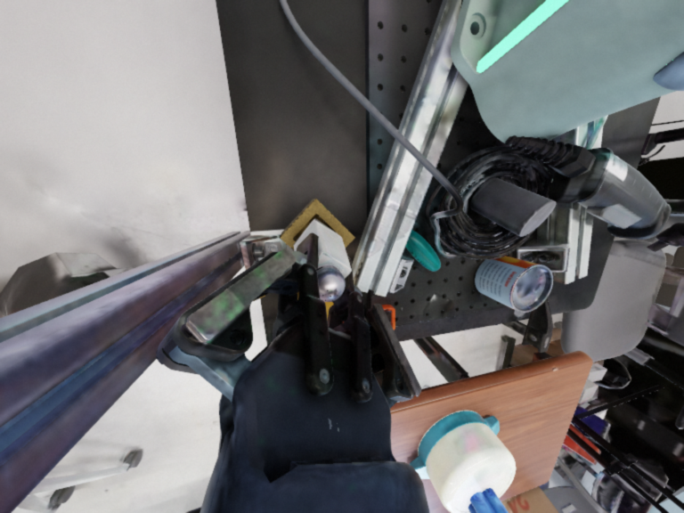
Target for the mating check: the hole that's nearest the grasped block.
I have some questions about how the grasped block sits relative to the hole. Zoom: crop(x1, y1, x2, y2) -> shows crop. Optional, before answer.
crop(220, 170, 370, 320)
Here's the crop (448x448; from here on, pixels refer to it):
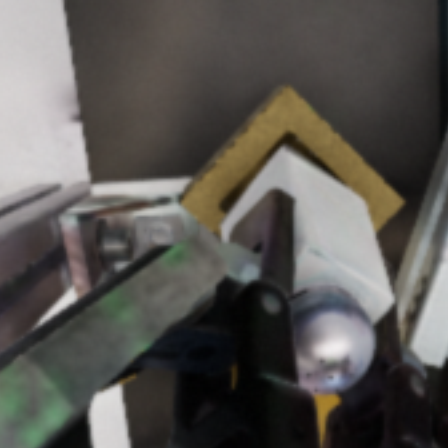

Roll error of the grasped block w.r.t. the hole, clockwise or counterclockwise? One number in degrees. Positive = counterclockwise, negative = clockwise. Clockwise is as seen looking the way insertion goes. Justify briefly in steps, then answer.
Across its leading end, its midline runs from (261, 248) to (327, 172)
Matched to the hole, that would run from (257, 245) to (331, 175)
So it's rolled about 6° counterclockwise
So: 6

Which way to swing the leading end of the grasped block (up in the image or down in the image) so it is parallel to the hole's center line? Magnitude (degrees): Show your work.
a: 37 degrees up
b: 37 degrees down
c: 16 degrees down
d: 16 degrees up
Leading end at (293, 211)
50 mm back along its center line: (313, 299)
If it were straight, that would be at (314, 248)
The difference has a component of 53.3 px down in the image
At about 3.79 px/mm, that's 53.3 / 3.79 = 14.1 mm
Its tail end leans asin(14.1 / 50) = 16° that way, so its leading end points up in the image
So: c

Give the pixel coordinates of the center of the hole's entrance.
(291, 203)

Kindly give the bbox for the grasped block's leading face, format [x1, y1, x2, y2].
[217, 140, 367, 273]

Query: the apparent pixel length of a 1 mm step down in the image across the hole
2.9

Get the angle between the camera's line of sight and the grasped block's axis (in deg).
28

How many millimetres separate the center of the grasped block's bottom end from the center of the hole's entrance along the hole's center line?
Unclear when looking along the axis: probably 3 to 24 mm. A look from the side would help.

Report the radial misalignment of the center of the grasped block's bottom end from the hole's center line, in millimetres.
1.1
